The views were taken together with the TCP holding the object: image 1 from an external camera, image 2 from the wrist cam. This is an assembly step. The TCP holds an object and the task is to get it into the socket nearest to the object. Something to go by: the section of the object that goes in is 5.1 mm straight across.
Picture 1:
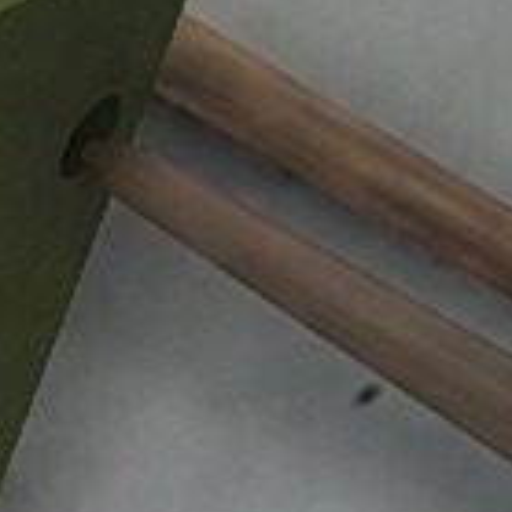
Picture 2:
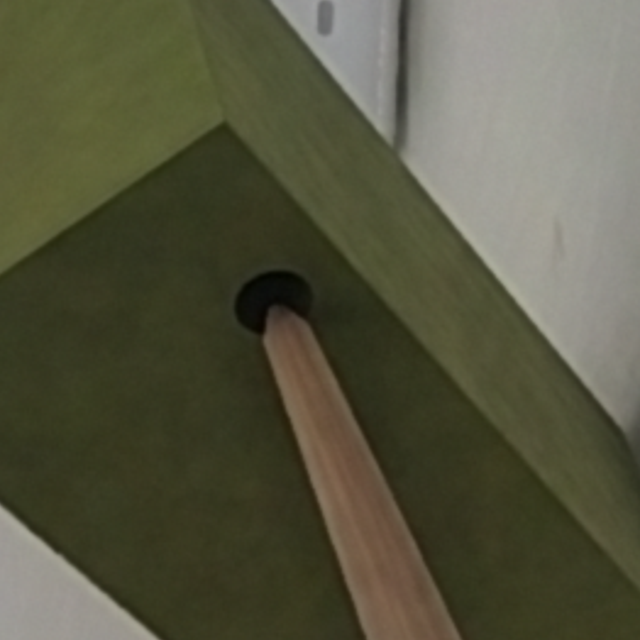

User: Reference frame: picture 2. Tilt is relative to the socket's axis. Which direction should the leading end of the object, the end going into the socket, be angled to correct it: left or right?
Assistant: right
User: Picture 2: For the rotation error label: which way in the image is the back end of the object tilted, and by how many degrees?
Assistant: Right, 4°
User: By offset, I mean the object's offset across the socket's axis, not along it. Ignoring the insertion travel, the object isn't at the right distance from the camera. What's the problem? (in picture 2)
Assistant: It's too far from the camera.
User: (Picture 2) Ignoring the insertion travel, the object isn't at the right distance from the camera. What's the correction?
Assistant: Bring it closer to the camera.
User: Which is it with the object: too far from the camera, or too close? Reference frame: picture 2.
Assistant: Too far from the camera, 0.7 mm.
